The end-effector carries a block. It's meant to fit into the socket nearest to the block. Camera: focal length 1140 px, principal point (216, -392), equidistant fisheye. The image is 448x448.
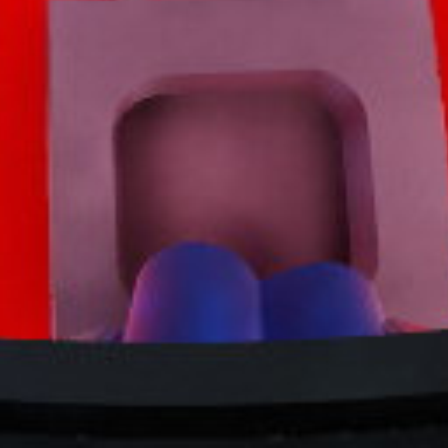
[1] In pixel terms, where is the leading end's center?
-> (245, 357)
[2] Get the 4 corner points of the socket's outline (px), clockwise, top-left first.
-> (111, 74), (362, 65), (384, 309), (119, 327)
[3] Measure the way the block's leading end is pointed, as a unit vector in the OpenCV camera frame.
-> [0.01, 0.20, 0.98]
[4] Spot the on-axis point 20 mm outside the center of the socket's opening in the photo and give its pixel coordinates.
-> (265, 184)
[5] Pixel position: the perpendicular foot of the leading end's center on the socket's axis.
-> (254, 190)
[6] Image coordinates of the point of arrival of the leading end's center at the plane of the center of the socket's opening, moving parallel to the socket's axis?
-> (237, 353)
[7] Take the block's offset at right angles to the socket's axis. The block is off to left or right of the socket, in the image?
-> Left
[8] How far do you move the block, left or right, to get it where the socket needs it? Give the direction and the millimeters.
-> 1.5 mm right
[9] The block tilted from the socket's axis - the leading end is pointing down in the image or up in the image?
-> Up
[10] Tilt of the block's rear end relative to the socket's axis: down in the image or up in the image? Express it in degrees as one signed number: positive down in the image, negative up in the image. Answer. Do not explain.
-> +22.6
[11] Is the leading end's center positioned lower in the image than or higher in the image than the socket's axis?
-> Lower
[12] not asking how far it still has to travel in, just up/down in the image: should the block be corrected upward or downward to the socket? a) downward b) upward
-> b
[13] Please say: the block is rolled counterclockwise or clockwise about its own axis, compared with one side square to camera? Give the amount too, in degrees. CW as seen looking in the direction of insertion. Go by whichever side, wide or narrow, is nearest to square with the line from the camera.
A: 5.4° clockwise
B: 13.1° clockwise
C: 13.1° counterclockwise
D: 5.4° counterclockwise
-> B
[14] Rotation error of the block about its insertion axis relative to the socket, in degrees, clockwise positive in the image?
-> +12.9
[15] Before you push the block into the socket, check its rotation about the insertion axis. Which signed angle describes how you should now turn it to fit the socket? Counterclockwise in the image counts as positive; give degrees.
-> +12.9°
